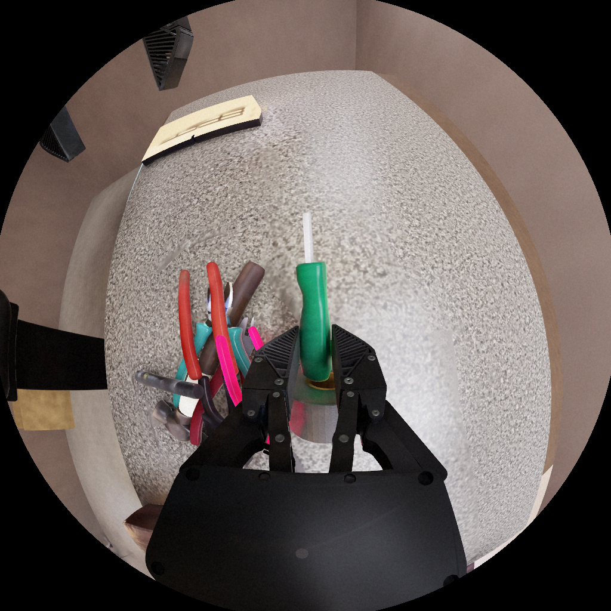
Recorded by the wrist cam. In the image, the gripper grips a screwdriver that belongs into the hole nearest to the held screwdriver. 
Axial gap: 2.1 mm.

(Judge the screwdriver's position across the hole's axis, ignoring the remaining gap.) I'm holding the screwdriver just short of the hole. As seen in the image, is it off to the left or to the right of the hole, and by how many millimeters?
To the left, 7 mm
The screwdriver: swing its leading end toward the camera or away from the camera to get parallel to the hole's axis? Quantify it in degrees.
Toward, 4°
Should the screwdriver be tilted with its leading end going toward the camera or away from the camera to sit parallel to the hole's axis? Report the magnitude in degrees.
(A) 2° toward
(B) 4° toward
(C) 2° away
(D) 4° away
B
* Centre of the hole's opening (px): (326, 380)
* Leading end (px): (318, 378)
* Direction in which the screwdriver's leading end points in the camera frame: [0.07, 0.97, 0.22]
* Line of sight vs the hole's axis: 61°
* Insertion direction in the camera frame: [0.06, 0.99, 0.16]
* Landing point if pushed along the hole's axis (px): (318, 380)
